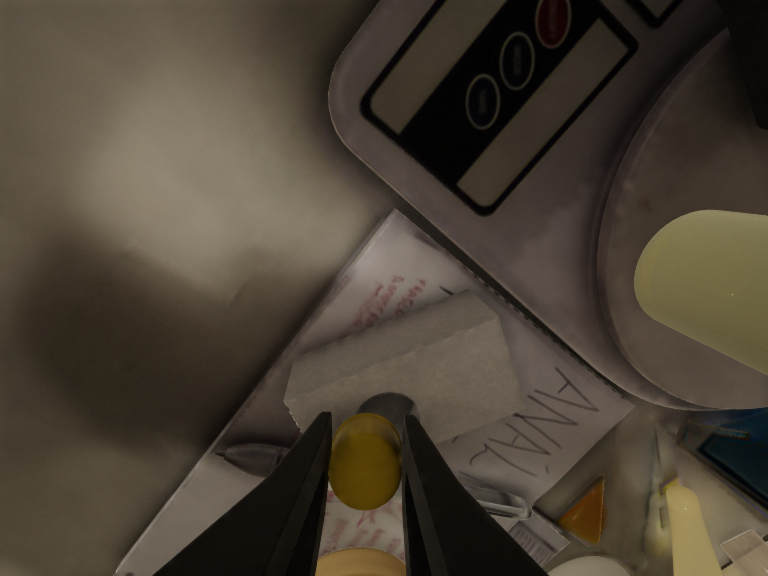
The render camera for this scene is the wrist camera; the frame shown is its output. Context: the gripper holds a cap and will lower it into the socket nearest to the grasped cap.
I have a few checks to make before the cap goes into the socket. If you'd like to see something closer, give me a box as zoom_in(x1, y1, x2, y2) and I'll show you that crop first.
zoom_in(230, 330, 430, 530)
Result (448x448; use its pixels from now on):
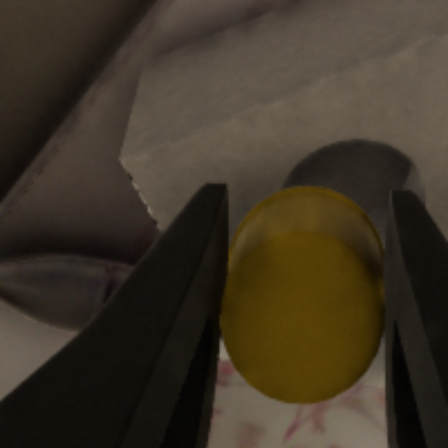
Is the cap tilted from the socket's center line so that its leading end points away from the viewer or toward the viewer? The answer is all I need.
Away
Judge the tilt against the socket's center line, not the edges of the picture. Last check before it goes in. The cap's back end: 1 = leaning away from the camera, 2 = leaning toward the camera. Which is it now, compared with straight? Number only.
2
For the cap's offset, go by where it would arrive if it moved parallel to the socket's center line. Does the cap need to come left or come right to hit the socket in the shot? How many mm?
Right, 7.9 mm
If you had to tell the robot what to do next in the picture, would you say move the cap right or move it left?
I'd say move it right.
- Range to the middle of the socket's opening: 13.4 cm
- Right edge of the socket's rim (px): (426, 192)
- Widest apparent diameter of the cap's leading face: 166 px
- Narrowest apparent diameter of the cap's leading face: 157 px
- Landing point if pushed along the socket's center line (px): (300, 203)
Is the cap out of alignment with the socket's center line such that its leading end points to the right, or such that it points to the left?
Right
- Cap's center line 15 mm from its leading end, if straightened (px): (314, 356)
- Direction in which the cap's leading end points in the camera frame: [-0.02, 0.12, 0.99]
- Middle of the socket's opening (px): (352, 204)
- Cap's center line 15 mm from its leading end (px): (303, 306)
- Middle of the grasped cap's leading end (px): (306, 266)
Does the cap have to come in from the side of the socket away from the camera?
No
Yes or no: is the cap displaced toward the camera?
Yes
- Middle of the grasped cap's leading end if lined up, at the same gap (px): (364, 267)
